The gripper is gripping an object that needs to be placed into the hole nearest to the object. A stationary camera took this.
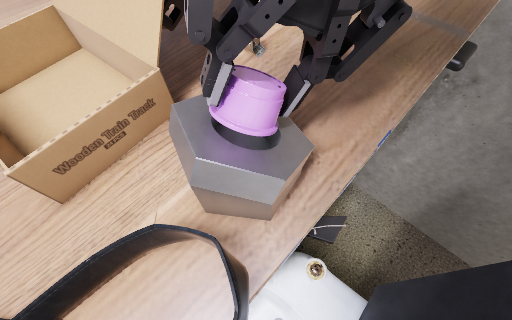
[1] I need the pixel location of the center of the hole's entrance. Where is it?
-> (247, 125)
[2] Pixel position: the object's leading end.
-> (243, 117)
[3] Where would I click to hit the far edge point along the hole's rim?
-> (252, 109)
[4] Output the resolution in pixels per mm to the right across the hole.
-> 1.2
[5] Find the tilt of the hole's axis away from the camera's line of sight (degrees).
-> 58°
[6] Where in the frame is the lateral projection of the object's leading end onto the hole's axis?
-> (248, 120)
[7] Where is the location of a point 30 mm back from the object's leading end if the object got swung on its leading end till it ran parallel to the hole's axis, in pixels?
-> (255, 83)
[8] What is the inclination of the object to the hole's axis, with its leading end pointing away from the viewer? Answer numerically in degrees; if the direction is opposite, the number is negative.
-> -7
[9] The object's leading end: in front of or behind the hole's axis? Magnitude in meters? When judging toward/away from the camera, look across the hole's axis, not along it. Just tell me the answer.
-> Behind, 0.003 m
